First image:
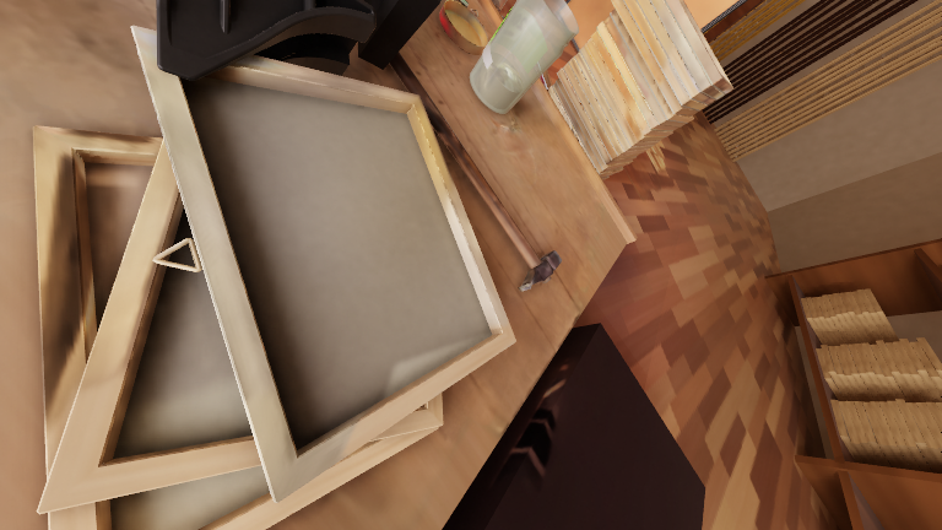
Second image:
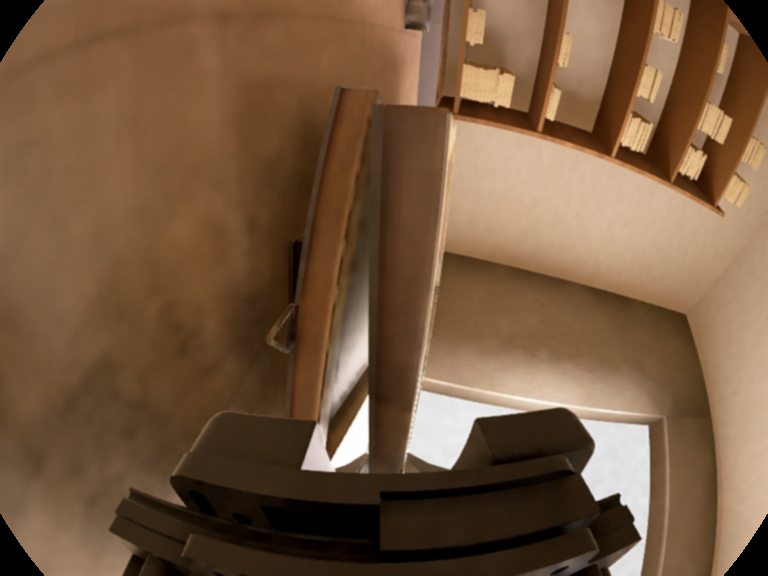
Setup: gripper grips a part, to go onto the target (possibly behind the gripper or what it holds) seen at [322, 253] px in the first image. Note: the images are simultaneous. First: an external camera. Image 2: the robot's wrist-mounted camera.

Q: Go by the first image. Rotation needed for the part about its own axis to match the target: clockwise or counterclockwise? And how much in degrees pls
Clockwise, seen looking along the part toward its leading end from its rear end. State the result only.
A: 21° clockwise

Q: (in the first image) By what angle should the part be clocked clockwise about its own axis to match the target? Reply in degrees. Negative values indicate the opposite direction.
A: +21

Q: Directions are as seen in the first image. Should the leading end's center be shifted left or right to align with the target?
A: Left

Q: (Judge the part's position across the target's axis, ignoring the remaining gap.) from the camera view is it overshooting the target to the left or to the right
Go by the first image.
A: to the right

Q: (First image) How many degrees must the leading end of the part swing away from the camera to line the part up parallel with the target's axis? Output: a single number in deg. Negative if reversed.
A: +1

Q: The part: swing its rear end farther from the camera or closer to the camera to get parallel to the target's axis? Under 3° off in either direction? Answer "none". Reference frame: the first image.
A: none

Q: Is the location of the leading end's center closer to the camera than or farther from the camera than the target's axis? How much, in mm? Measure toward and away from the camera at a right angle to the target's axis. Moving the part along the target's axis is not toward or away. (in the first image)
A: 15.6 mm farther
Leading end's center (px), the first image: (356, 234)
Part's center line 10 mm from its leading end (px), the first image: (361, 227)
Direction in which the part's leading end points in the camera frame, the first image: [-0.62, 0.31, 0.72]
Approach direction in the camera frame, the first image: [-0.56, 0.32, 0.76]
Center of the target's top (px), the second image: (392, 291)
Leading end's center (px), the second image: (417, 272)
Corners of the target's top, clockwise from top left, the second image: (376, 84), (427, 195), (396, 349), (310, 508)
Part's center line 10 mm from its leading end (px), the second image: (433, 274)
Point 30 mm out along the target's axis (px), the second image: (437, 301)
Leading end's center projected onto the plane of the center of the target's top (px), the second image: (394, 267)
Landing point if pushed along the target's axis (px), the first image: (350, 242)

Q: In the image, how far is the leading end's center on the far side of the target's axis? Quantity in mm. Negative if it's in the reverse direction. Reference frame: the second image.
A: -12.8

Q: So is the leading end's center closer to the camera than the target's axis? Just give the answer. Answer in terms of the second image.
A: Yes
